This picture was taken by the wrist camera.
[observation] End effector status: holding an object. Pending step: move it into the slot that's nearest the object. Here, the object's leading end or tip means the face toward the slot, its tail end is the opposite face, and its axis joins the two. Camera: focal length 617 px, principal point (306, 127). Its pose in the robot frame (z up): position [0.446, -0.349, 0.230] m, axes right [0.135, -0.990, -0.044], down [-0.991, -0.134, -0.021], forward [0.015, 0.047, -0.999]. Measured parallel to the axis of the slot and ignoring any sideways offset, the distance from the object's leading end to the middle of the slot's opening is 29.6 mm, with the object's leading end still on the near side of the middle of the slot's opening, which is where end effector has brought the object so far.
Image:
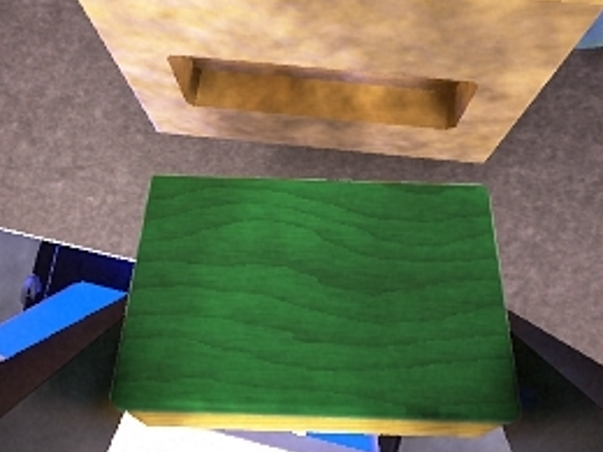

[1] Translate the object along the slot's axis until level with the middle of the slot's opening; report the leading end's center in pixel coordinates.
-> (329, 88)
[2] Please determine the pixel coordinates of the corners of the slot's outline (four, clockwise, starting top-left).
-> (164, 54), (480, 82), (453, 130), (187, 105)
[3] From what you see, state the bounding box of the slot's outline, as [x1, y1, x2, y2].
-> [164, 54, 480, 130]
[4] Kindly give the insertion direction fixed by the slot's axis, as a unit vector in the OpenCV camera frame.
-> [0.10, -0.92, 0.38]
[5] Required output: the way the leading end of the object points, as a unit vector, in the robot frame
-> [0.84, 0.11, -0.53]
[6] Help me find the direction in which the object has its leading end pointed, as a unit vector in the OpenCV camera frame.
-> [0.03, -0.84, 0.54]
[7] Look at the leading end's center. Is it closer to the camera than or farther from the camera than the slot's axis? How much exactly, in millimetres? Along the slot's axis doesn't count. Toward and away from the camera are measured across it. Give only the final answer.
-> 4.4 mm closer
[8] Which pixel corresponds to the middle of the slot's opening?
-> (320, 95)
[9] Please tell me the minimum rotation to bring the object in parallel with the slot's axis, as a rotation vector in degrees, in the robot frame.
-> [-1, -10, -4]
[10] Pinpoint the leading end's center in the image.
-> (317, 203)
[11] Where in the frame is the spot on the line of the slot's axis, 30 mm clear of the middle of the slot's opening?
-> (307, 209)
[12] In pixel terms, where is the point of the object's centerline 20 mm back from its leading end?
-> (316, 289)
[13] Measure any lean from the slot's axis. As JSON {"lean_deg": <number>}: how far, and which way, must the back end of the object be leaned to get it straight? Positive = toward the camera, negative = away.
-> {"lean_deg": -10}
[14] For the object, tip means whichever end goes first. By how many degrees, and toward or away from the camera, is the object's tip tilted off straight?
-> 10 degrees, away from the camera.
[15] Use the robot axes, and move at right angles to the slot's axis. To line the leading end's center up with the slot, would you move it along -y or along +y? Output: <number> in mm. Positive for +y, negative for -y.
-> 2.2
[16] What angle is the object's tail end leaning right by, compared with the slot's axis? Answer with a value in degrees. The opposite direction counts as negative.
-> 4
